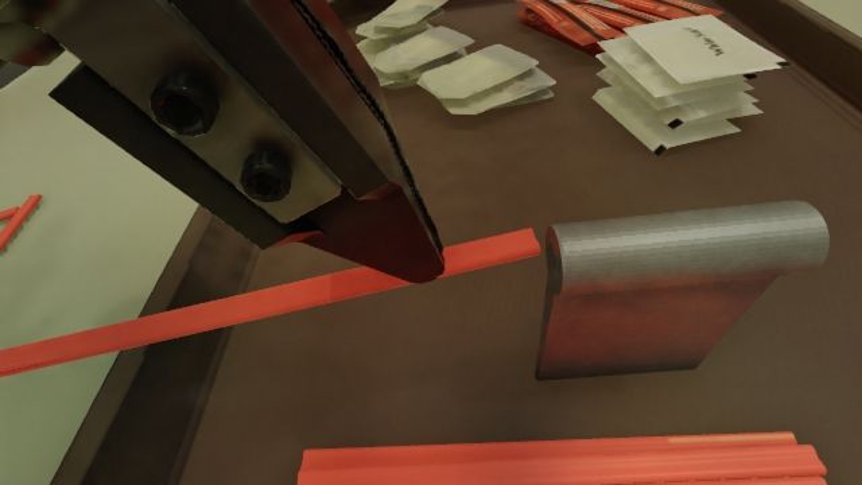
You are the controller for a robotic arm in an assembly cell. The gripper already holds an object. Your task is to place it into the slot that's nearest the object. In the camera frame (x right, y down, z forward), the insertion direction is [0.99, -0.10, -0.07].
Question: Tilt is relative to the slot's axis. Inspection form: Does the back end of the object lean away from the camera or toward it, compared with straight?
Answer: The back end leans 2° toward the camera.
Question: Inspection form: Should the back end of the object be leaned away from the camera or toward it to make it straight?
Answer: The back end should be leaned 2° away from the camera.
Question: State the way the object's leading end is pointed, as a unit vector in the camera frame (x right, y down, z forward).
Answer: [0.97, -0.22, -0.02]
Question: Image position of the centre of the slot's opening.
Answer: (553, 260)
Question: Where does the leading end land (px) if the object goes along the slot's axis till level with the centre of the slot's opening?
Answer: (550, 239)
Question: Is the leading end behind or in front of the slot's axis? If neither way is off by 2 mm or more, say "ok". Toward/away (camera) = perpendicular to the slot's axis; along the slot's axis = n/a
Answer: ok
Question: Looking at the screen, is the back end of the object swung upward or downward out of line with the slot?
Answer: downward
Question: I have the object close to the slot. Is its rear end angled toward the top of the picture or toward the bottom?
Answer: Bottom
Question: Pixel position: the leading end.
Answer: (535, 241)
